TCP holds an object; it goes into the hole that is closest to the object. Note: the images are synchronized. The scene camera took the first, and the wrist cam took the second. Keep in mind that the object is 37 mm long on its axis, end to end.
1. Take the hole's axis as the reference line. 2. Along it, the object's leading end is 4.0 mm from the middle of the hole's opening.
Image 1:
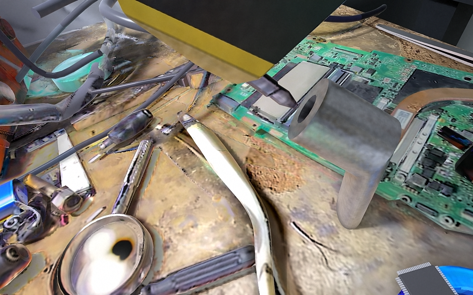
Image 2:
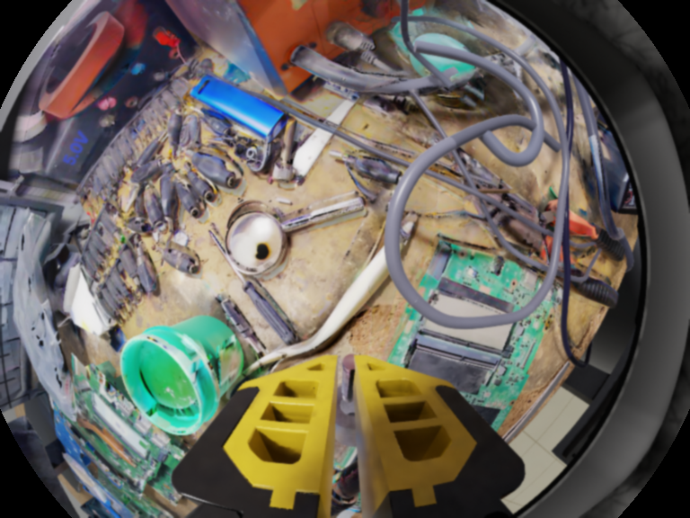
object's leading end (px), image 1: (296, 106)
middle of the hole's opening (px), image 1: (306, 109)
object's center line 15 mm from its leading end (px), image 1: (262, 82)
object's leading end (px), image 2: (348, 401)
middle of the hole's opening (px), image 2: (352, 404)
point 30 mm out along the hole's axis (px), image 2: (351, 371)
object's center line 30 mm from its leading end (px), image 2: (351, 370)
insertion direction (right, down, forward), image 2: [0.04, 0.85, 0.52]
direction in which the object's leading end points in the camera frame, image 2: [-0.02, 0.81, 0.59]
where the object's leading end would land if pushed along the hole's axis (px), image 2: (349, 404)
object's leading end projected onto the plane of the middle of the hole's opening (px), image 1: (305, 112)

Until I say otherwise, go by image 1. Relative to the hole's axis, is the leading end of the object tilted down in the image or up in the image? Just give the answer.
down

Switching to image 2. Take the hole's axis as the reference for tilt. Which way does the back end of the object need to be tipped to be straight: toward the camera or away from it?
The back end needs to be tipped away from the camera.
